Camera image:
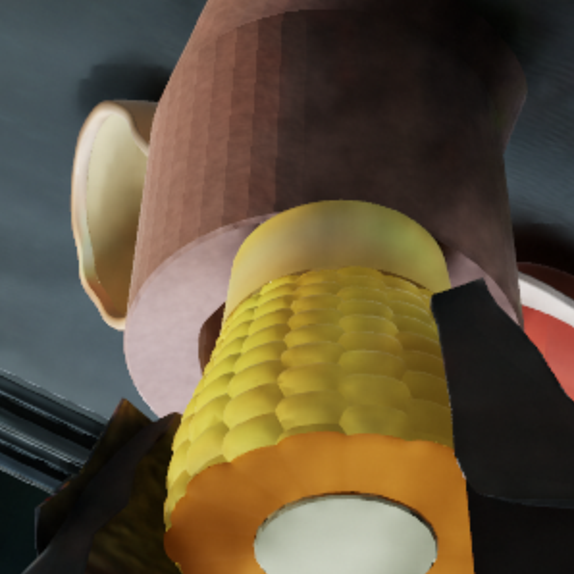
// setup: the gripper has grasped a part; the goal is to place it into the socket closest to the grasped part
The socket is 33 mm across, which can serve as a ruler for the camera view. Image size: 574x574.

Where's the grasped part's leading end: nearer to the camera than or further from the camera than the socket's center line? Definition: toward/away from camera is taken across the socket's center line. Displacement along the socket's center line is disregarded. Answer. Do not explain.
nearer
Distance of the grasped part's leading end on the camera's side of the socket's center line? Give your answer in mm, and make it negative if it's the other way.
+16.8
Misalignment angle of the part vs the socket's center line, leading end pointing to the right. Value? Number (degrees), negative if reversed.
-1
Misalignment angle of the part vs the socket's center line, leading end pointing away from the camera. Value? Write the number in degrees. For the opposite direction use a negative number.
0
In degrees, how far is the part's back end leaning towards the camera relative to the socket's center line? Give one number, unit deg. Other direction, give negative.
0
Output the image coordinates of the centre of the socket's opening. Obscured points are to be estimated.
(322,358)
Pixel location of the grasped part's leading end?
(338,275)
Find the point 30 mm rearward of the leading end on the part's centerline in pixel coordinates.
(343,475)
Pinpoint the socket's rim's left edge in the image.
(195,357)
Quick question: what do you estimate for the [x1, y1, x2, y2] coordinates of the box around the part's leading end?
[231, 196, 447, 346]
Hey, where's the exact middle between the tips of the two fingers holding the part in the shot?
(321,367)
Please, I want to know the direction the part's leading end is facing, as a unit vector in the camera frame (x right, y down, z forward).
[0.05, -0.70, 0.71]
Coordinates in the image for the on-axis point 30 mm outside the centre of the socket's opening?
(321,553)
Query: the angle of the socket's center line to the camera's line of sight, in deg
49°
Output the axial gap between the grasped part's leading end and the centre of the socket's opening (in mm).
1.2 mm
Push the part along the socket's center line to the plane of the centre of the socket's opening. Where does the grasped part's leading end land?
(338,268)
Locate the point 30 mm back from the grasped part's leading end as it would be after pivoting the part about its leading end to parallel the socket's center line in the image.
(338,474)
